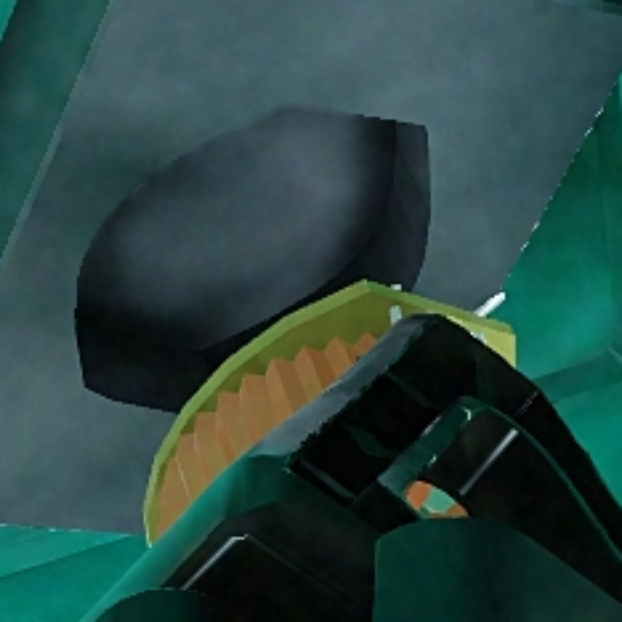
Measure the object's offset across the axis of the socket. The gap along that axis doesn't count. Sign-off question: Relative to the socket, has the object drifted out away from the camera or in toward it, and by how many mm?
Out away from the camera, 2 mm
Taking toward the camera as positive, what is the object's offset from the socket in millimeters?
-2 mm
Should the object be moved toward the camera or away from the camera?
toward the camera
